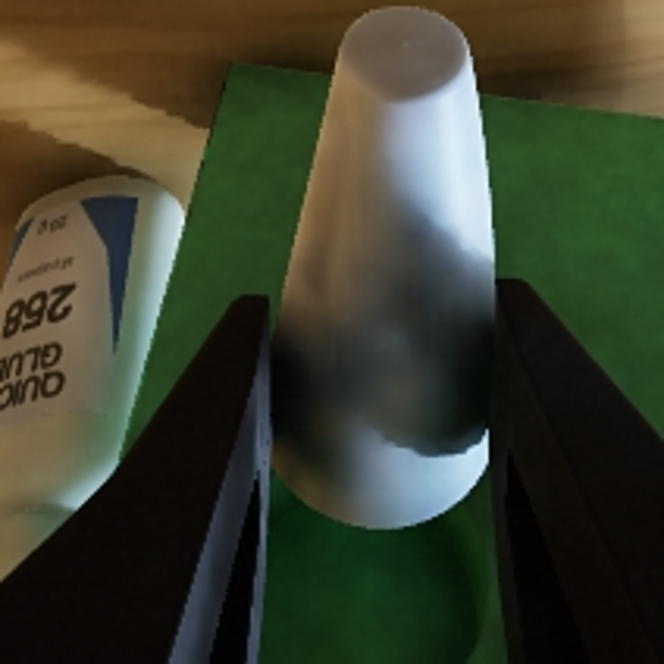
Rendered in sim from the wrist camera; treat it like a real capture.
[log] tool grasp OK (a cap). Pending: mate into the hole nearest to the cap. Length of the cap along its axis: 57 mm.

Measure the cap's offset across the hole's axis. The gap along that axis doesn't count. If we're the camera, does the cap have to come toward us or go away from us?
toward us

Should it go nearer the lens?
Yes

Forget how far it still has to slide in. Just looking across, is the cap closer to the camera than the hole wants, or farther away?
farther away
